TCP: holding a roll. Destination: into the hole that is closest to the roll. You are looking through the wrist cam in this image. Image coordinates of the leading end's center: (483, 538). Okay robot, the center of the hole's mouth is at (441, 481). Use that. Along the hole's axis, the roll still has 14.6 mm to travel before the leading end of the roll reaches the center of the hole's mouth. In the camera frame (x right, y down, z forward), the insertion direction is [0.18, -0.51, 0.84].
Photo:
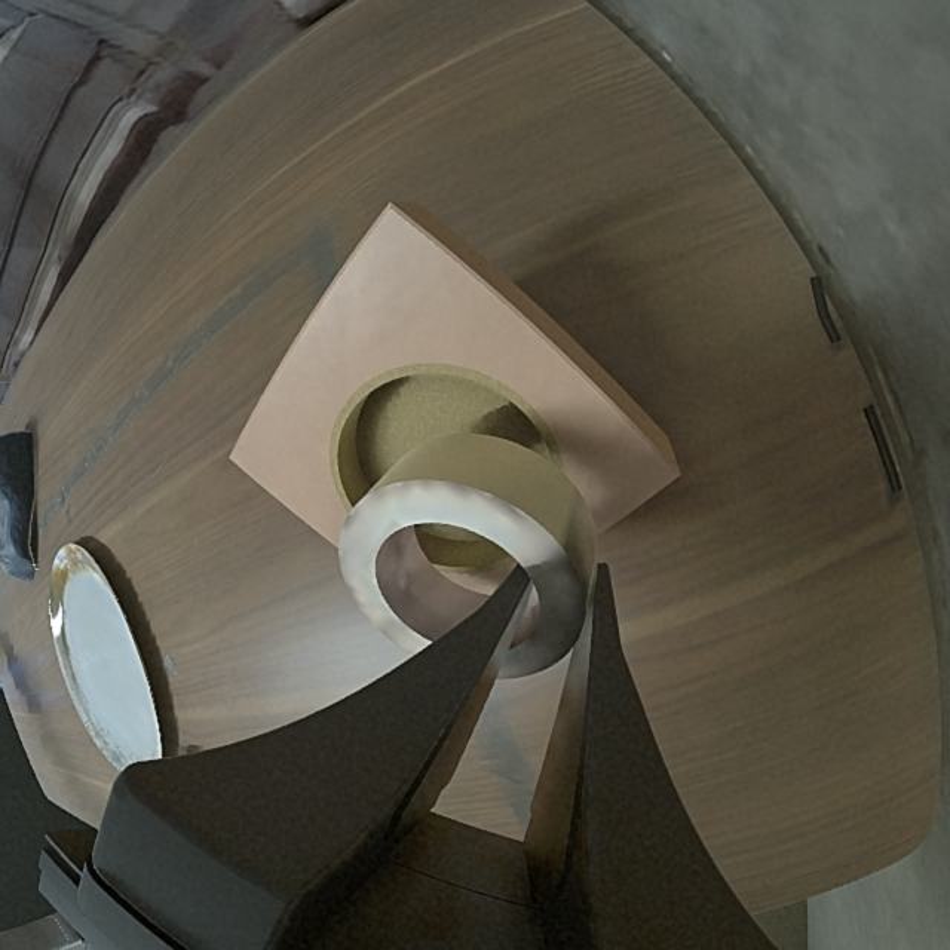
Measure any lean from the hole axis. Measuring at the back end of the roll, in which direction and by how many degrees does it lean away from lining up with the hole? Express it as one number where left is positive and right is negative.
+8°
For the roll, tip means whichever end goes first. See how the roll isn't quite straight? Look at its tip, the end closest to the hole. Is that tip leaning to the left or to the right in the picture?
Right
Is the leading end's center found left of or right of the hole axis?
right
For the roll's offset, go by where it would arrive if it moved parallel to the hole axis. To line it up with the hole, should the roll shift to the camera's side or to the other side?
the camera's side
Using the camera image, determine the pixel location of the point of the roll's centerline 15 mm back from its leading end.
(467, 569)
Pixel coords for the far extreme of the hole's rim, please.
(416, 558)
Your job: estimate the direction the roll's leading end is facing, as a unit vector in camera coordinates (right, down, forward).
[0.31, -0.47, 0.83]
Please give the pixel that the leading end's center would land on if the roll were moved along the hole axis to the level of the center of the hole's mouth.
(490, 511)
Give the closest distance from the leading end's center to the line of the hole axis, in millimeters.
19
